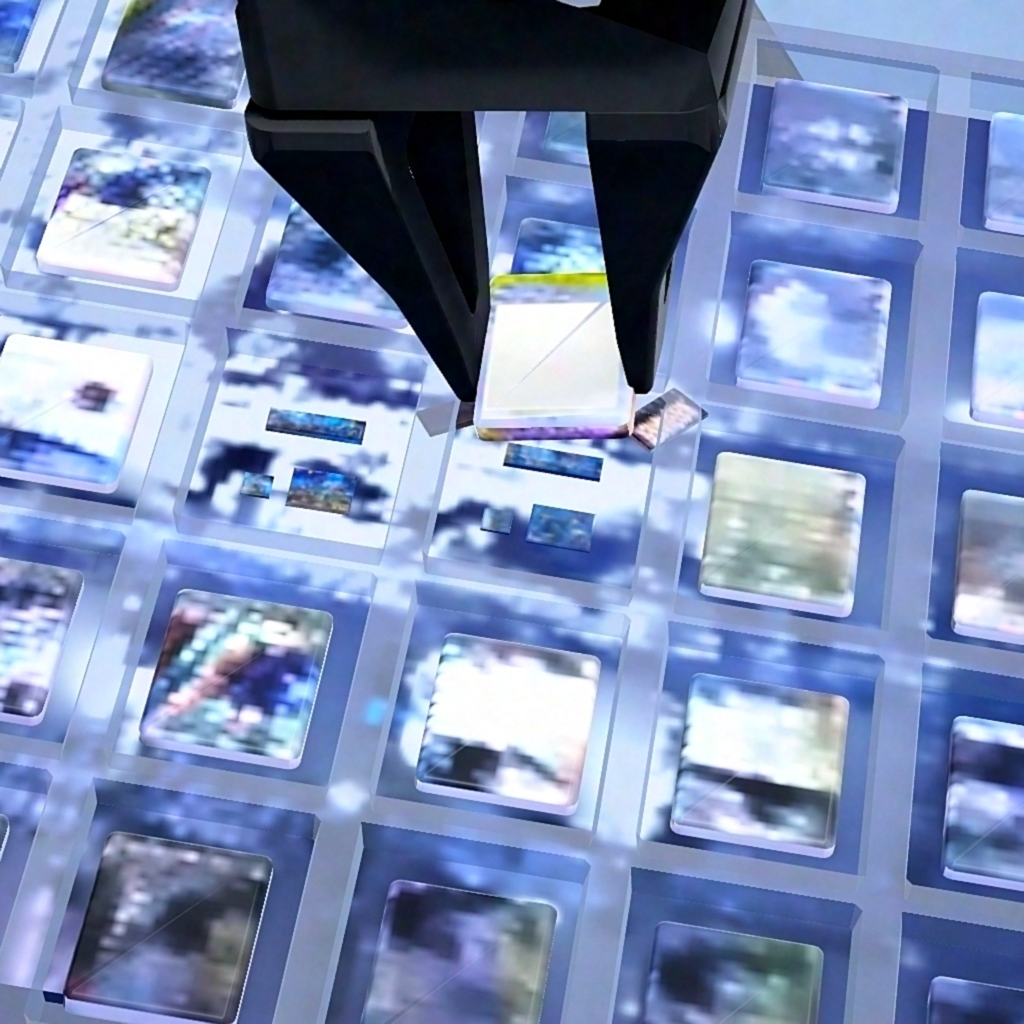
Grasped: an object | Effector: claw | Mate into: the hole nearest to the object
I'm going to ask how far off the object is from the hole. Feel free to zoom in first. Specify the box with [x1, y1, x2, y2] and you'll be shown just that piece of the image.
[310, 200, 750, 640]
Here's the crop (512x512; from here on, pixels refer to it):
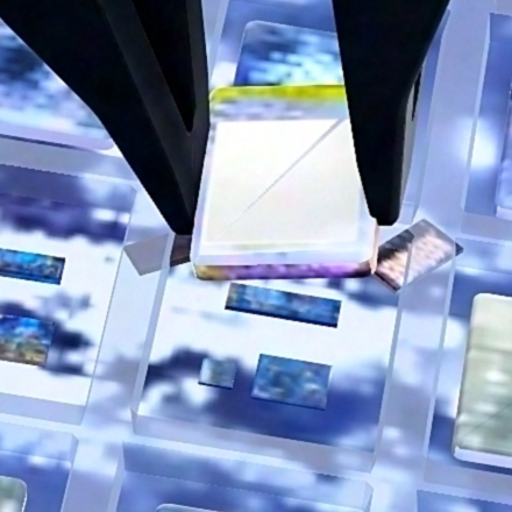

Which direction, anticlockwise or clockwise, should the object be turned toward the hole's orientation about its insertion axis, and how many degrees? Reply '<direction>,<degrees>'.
clockwise,3

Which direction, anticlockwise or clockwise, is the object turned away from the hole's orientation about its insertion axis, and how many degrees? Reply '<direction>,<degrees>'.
anticlockwise,3

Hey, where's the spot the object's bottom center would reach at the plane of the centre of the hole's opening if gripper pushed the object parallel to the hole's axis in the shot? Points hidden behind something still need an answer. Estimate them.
[280, 295]

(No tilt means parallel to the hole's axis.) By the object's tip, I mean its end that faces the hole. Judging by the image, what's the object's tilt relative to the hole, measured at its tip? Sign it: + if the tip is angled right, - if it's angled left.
13°

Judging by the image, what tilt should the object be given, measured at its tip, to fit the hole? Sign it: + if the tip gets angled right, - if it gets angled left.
-13°

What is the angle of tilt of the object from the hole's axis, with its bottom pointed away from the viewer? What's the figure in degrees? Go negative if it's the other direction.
9

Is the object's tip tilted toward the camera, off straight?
No.

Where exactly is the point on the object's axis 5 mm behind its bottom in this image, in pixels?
[288, 170]

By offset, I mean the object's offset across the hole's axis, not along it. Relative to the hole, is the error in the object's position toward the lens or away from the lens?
Away from the lens

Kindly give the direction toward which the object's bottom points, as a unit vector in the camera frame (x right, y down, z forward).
[0.15, 0.57, 0.81]

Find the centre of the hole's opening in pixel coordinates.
[275, 319]

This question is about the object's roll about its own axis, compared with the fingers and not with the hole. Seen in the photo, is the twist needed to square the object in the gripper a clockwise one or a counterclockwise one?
It's a clockwise twist.

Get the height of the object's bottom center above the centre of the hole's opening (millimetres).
21.6 mm

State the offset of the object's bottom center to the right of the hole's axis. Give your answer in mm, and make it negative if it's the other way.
0.2

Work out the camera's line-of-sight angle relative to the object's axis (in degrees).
38°
